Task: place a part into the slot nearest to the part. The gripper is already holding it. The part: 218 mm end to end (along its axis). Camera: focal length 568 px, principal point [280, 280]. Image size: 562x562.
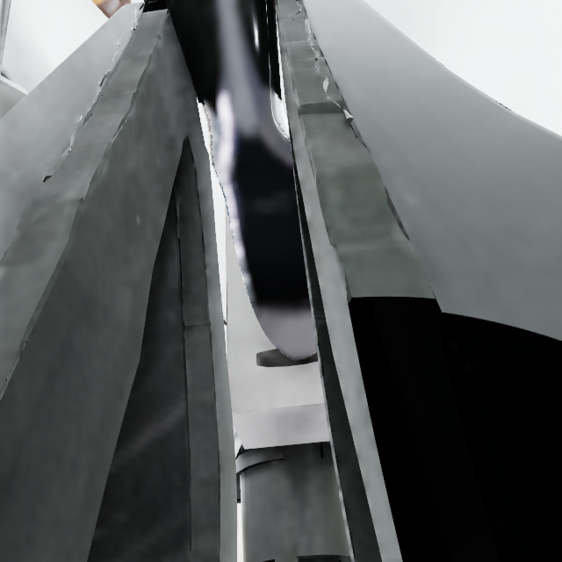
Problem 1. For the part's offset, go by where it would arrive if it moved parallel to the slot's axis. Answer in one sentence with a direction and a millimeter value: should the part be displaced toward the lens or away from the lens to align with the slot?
It should be displaced 1.6 mm away from the lens.
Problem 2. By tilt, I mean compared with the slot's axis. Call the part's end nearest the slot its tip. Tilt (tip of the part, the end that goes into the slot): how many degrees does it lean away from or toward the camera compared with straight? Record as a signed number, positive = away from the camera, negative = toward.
11°
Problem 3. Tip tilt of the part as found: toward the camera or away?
As found, the tip is tilted 11° away from the camera.
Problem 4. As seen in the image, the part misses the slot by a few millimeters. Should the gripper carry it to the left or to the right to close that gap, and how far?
To the left, 2.3 mm
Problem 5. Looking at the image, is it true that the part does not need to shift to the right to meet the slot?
Yes
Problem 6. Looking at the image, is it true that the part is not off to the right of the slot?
No
